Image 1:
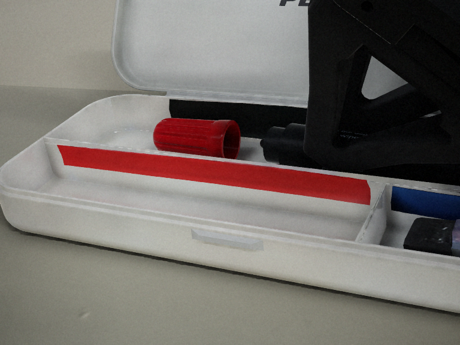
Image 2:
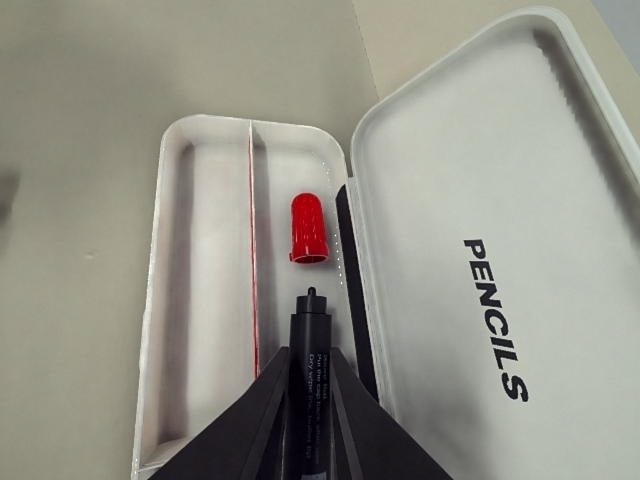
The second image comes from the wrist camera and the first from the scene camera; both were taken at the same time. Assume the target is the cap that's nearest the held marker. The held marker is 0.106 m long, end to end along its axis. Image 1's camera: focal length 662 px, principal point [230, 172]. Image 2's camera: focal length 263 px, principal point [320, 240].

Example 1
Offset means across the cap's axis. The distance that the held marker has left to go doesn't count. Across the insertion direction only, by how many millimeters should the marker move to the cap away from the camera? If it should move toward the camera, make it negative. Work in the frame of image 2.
+2 mm

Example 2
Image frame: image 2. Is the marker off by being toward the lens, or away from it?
Toward the lens, 2 mm.

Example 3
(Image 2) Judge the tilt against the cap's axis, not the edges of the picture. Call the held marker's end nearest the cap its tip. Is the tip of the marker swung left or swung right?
It's swung right.

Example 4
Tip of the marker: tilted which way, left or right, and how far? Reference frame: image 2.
6.4° to the right

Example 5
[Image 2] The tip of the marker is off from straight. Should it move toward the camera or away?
toward
